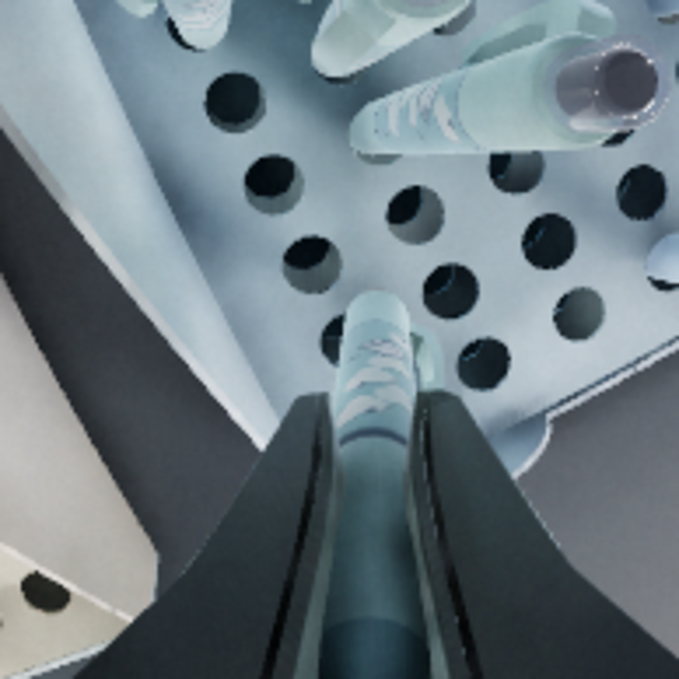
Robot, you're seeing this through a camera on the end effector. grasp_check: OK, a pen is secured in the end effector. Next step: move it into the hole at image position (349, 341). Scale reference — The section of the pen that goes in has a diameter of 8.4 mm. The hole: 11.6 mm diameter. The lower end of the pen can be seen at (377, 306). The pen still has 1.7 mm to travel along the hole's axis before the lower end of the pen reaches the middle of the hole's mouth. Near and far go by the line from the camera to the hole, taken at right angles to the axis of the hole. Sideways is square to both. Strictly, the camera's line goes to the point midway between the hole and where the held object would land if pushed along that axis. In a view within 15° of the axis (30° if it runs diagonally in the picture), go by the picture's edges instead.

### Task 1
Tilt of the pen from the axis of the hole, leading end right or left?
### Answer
Right

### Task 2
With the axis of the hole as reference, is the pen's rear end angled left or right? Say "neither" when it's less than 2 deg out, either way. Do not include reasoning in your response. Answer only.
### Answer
Left

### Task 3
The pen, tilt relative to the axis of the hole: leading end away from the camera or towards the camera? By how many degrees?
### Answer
Away, 6 deg

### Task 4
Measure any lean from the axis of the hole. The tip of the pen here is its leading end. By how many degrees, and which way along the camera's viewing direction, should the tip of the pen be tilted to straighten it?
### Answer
6° toward the camera

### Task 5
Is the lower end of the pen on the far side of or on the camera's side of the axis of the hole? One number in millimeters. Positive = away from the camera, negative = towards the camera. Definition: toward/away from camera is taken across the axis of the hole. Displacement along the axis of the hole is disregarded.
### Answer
-4.8

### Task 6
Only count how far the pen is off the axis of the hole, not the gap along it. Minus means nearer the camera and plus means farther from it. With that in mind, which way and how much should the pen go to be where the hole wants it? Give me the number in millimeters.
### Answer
+4.8 mm
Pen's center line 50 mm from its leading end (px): (375, 377)
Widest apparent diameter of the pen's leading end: 43 px
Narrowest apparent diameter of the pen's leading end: 41 px
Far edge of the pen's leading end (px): (385, 325)
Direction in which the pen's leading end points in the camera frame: [-0.01, 0.00, 1.00]
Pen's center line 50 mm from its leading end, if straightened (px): (425, 395)
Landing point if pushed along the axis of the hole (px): (376, 304)
